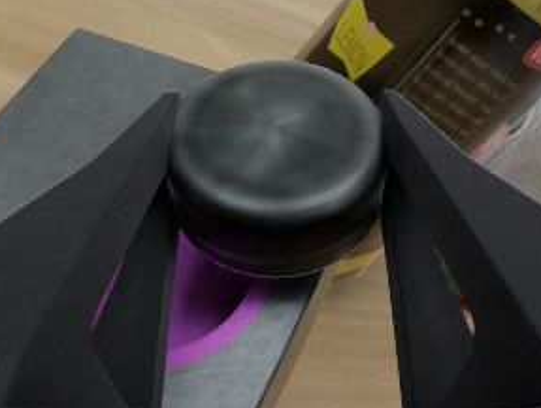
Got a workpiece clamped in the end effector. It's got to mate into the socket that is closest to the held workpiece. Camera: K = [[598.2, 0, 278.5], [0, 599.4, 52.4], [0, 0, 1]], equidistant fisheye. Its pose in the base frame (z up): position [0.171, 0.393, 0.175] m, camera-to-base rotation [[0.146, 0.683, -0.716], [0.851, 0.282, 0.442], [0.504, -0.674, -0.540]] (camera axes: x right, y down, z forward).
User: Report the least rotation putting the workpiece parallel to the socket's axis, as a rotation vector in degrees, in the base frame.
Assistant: [2, 4, 3]

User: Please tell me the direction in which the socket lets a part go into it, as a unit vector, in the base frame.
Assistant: [0.00, 0.53, -0.85]

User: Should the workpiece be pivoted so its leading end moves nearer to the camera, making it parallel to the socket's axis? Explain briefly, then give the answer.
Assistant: If it were straight, the workpiece would be seen about 33° from end-on
It's seen about 38° from end-on
Its rear end leans 38 - 33 = 5° further from the camera, so its leading end points nearer to the camera
So: No

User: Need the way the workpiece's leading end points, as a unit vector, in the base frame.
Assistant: [0.08, 0.51, -0.86]

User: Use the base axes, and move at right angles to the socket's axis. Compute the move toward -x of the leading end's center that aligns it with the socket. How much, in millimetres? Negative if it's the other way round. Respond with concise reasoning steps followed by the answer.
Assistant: Move to the right ≈ -28.5 mm, along [-0.12, 0.84, 0.53]
Move further from the camera ≈ -1.0 mm, along [-0.99, -0.10, -0.06]
x: -28.5 × -0.12 + -1.0 × -0.99 = 4.4 mm
So: -4.4

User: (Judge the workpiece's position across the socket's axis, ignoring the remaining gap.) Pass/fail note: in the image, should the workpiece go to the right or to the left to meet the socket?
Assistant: To the left

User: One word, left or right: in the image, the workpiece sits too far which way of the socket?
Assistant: right

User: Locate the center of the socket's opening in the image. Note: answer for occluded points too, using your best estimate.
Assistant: (148, 248)

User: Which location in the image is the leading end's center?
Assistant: (276, 188)

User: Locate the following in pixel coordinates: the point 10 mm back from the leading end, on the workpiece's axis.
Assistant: (276, 155)

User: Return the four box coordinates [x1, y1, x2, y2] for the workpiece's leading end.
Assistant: [172, 114, 381, 279]

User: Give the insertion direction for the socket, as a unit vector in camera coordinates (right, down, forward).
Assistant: [0.03, 0.72, 0.69]

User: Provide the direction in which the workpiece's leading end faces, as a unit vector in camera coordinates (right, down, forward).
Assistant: [0.01, 0.78, 0.63]

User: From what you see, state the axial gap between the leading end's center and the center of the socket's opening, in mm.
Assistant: 10.8

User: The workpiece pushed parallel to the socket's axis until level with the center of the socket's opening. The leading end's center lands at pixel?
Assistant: (278, 215)

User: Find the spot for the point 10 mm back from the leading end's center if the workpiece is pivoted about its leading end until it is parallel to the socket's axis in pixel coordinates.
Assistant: (275, 158)
